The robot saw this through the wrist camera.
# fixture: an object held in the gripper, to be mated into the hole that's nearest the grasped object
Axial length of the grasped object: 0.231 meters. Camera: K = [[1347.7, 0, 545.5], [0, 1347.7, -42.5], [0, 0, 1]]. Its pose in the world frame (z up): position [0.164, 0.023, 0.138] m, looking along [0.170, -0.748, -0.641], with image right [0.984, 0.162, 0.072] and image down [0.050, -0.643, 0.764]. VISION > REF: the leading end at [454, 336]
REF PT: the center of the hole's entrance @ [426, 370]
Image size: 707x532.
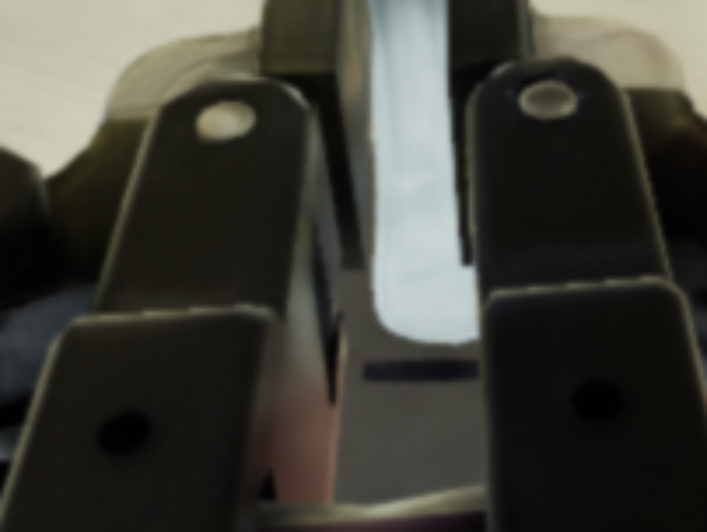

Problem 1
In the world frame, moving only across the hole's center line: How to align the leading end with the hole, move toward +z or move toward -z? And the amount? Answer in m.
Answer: 0.0078 m -z

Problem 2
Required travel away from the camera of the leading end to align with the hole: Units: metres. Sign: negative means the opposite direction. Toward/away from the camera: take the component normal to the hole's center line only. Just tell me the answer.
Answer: +0.0072

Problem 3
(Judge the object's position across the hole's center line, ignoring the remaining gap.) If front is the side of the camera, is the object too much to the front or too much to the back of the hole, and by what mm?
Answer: Too much to the front, 7.2 mm.

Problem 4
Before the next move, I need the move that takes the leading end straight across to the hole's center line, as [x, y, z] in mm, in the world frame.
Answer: [-1.2, 0.0, -7.8]

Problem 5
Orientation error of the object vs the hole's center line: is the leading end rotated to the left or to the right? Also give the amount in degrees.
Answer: 10.2° right

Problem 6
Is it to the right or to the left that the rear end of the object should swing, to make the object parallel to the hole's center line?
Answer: Right

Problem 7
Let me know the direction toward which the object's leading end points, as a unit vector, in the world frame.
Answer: [0.17, -0.98, 0.06]

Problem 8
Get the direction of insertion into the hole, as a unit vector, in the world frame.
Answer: [0.00, -1.00, 0.00]

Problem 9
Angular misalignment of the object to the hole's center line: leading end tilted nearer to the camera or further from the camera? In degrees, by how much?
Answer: 1.0° nearer

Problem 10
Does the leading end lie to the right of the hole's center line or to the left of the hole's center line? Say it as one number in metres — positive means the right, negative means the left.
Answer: +0.0030
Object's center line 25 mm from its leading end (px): [443, 244]
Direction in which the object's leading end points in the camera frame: [0.01, 0.69, 0.73]
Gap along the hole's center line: 0.0301 m
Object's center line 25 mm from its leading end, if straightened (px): [475, 253]
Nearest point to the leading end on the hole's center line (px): [445, 287]
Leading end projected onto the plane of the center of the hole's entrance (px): [434, 416]
